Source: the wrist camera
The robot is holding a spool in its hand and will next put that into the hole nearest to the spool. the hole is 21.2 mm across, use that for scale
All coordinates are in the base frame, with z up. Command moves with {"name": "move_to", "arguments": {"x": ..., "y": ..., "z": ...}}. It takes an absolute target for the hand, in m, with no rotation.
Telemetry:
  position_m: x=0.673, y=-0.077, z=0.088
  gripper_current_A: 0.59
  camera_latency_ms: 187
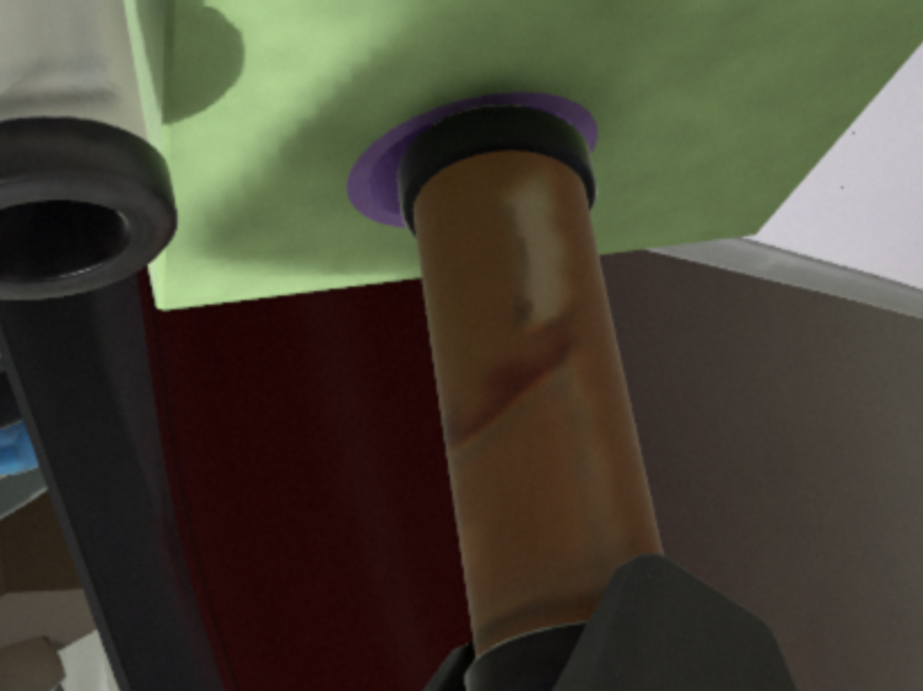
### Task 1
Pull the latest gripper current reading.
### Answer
0.59 A
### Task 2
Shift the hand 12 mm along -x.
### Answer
{"name": "move_to", "arguments": {"x": 0.661, "y": -0.077, "z": 0.088}}
